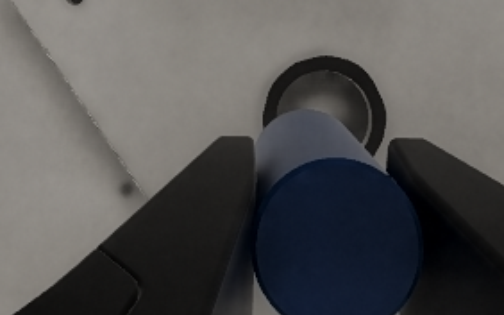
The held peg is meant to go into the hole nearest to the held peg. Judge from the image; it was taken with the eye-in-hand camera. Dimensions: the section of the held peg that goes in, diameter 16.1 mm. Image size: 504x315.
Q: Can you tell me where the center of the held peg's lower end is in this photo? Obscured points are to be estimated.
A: (305, 164)
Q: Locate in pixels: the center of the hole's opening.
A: (324, 119)
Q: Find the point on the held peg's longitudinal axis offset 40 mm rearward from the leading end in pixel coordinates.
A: (329, 225)
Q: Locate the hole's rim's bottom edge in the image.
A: (324, 169)
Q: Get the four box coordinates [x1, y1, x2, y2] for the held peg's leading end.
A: [251, 108, 360, 221]
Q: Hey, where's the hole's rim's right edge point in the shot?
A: (372, 119)
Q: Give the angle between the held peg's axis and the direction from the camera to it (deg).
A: 9°
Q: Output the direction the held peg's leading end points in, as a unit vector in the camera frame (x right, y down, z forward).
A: [-0.02, 0.11, 0.99]
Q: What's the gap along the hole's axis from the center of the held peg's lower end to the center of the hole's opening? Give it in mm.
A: Hard to tell from nearly end-on: probably 21 to 39 mm. A look from the side would help.
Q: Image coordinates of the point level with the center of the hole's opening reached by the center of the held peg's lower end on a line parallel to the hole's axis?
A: (302, 149)
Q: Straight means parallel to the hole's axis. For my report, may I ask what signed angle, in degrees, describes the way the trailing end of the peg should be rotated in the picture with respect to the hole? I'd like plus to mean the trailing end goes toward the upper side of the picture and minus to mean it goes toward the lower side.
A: +4°
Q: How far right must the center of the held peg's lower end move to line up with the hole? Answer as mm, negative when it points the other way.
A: 3.8
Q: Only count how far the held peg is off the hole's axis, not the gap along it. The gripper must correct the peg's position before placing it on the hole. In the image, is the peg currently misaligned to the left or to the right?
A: To the left
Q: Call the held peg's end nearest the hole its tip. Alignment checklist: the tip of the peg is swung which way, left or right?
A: left
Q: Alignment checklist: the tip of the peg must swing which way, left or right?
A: right
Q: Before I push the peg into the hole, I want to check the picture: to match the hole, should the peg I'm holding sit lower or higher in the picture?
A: higher
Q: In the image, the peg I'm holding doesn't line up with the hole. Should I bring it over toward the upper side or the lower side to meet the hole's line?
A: upper
